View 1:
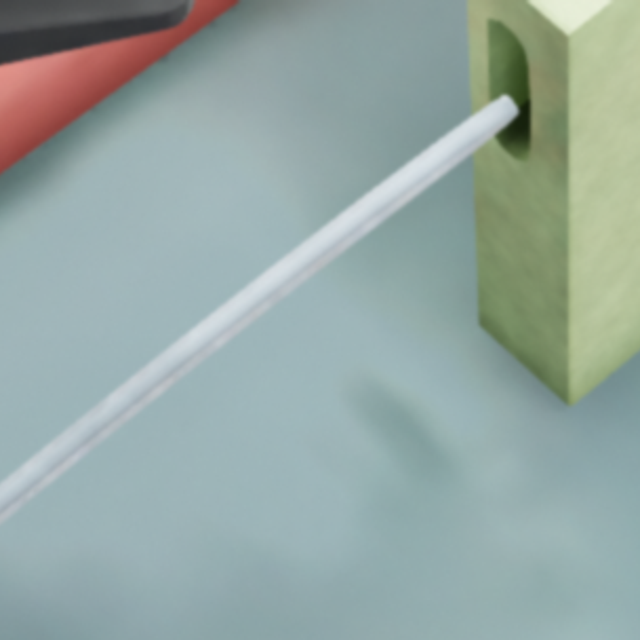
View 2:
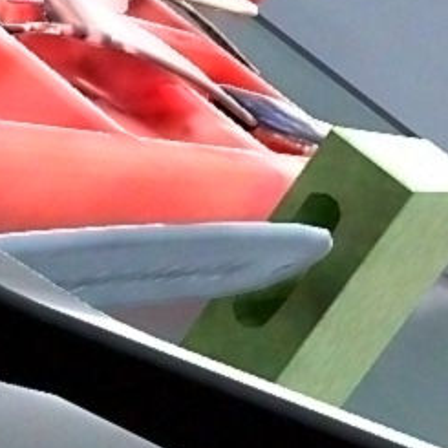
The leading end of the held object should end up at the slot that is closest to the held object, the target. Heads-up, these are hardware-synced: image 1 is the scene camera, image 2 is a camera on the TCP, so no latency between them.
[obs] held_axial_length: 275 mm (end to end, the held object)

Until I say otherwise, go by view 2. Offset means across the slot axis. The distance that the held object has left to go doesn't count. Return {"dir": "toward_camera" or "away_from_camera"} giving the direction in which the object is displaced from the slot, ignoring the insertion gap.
{"dir": "toward_camera"}

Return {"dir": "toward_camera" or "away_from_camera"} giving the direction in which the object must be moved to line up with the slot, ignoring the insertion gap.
{"dir": "away_from_camera"}

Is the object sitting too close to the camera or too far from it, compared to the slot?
Too close
